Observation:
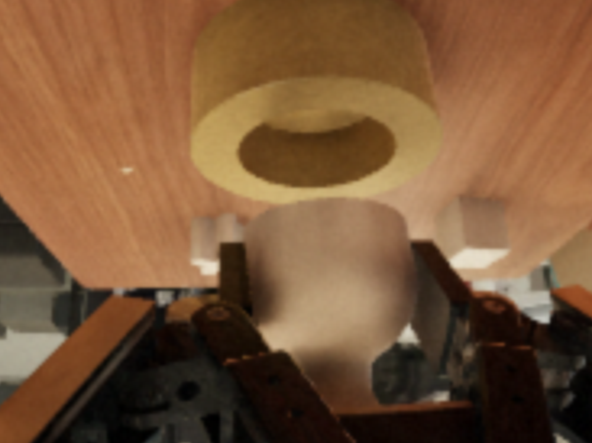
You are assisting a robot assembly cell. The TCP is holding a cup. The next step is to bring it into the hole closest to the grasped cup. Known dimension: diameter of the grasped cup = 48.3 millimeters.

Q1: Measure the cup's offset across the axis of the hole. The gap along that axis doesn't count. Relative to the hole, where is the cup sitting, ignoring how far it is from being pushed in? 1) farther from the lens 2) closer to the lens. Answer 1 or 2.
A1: 2
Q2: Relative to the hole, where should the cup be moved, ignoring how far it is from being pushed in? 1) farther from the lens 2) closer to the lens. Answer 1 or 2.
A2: 1
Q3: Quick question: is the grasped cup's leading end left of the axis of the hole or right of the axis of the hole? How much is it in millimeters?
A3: right, 1 mm
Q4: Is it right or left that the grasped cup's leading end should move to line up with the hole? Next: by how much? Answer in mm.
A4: left, 1 mm
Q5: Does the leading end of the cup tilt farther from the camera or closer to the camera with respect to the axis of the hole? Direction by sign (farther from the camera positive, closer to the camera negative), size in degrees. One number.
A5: 0
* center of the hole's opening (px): [317, 153]
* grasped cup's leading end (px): [325, 232]
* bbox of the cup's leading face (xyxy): [242, 196, 407, 259]
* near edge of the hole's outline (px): [313, 109]
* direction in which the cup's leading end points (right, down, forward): [-0.01, -0.94, 0.34]
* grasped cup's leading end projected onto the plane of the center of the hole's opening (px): [318, 132]
